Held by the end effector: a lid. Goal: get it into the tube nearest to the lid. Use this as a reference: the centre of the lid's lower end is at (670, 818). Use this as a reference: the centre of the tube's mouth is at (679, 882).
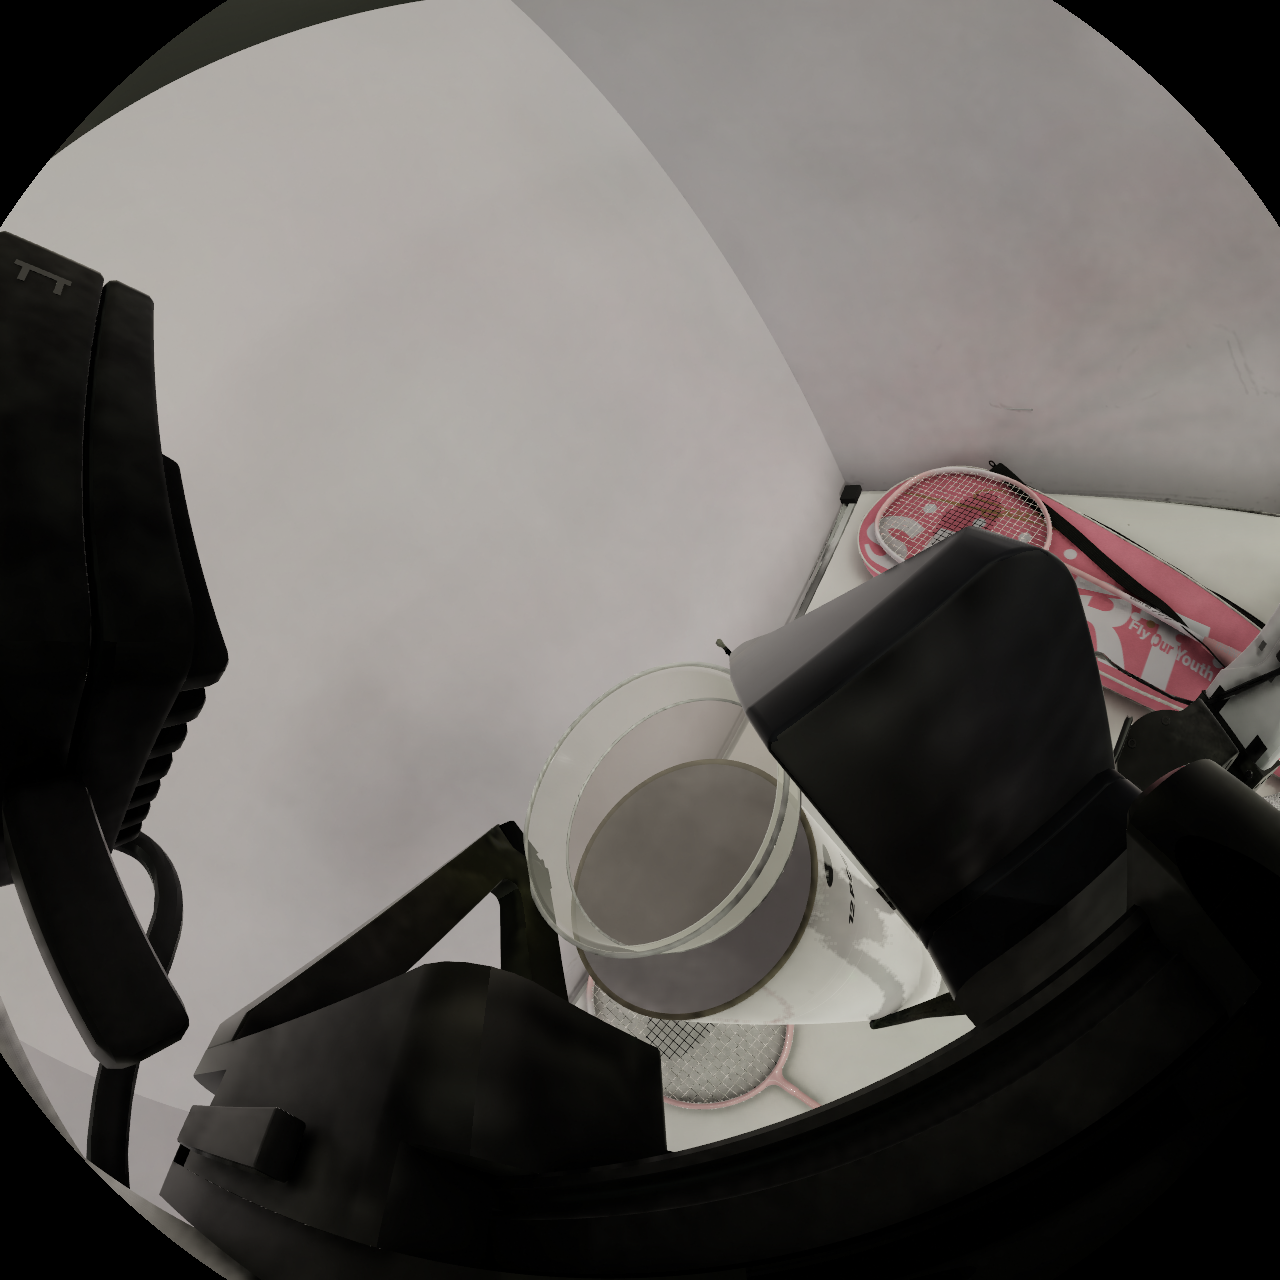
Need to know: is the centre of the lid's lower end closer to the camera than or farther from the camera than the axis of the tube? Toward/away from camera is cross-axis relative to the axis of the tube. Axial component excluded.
farther

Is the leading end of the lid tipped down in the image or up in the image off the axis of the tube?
up

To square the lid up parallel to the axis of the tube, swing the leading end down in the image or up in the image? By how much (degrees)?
down, 2.5°
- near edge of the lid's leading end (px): (781, 876)
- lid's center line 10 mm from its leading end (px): (644, 802)
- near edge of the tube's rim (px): (788, 947)
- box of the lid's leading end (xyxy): [567, 698, 802, 953]
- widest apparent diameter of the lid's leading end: 272 px
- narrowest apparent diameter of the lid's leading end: 215 px
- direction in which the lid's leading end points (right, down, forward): [0.58, 0.56, 0.59]
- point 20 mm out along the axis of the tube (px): (630, 856)
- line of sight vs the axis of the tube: 34.3°
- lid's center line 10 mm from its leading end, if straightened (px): (646, 800)
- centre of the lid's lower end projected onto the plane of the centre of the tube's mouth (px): (694, 834)
